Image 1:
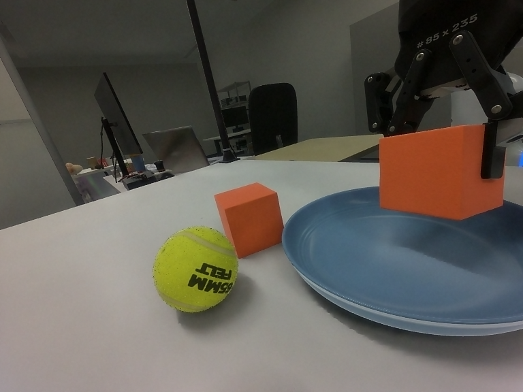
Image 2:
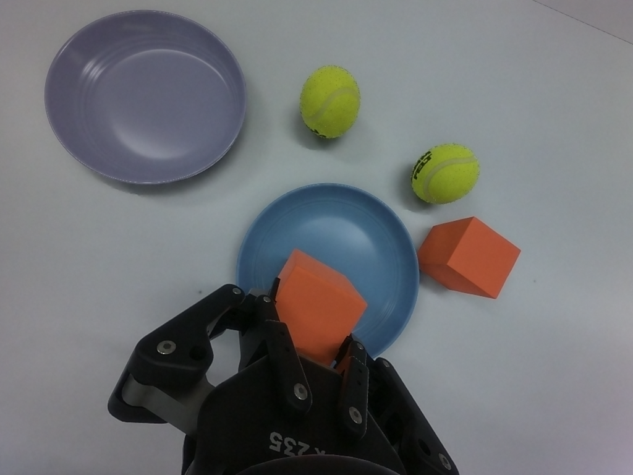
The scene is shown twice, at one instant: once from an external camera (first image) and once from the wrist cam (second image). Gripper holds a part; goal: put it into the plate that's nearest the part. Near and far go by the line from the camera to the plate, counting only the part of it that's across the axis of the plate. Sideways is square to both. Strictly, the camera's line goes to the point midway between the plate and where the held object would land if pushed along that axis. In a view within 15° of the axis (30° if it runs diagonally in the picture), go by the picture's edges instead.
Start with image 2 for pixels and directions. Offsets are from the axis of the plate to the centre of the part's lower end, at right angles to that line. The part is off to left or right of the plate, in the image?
Left

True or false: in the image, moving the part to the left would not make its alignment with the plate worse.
False

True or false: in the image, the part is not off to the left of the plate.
False

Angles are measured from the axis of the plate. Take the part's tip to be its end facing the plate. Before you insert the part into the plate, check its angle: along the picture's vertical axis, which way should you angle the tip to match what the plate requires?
Down

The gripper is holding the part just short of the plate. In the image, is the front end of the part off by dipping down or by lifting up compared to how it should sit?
up

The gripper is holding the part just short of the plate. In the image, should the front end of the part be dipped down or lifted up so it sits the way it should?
down

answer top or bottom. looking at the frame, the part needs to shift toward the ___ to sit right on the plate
top

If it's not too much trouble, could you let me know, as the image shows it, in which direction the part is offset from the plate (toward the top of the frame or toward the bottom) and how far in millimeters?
Toward the bottom of the frame, 14 mm
